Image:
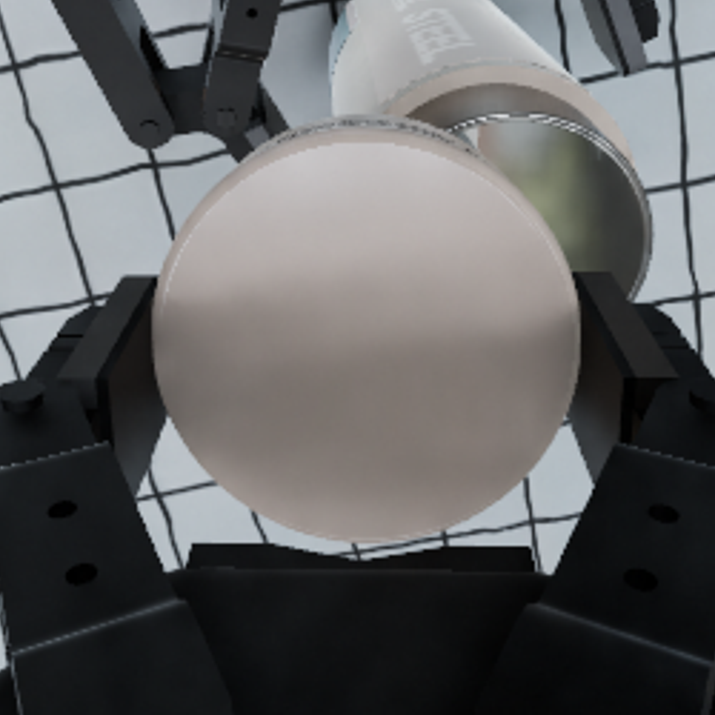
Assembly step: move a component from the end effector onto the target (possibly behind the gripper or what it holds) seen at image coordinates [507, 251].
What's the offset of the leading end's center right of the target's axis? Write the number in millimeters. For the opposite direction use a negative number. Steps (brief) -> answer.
Leading end at (364, 295), target at (507, 251)
Gap along the axis ≈ 15.7 mm
Pushed straight on, it lands at (360, 257)
Its miss has a component of 143.1 px left
Scale that way ≈ 5.33 px/mm
Offset = 143.1 / 5.33 = 26.8 mm
Answer: -26.8

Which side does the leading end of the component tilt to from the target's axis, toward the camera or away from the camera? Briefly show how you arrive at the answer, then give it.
Leading end at (364, 295)
20 mm back along its center line: (363, 330)
If it were straight, that would be at (371, 355)
The difference has a component of 24.9 px toward the camera
At about 5.79 px/mm, that's 24.9 / 5.79 = 4.3 mm
Its back end leans asin(4.3 / 20) = 12° that way, so its leading end points away from the camera
Answer: Away
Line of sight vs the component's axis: 15°
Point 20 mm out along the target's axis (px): (530, 301)
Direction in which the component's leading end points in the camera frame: [0.06, -0.14, 0.99]
